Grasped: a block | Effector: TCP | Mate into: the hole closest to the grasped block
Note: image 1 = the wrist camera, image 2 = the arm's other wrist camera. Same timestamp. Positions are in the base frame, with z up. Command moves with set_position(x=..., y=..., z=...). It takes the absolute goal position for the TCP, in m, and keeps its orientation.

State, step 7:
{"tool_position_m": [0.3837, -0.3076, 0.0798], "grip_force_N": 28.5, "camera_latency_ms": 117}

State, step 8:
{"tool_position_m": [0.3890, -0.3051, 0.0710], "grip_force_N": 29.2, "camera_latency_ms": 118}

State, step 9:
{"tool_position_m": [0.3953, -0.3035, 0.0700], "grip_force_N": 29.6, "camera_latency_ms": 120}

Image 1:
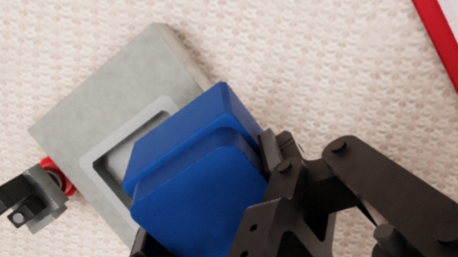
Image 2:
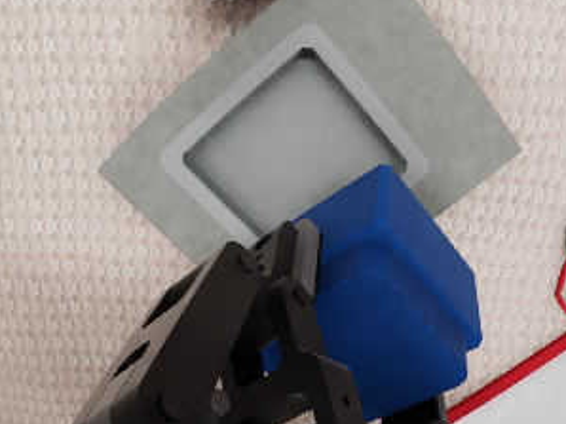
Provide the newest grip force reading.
29.6 N
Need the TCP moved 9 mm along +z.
set_position(x=0.3953, y=-0.3035, z=0.0790)
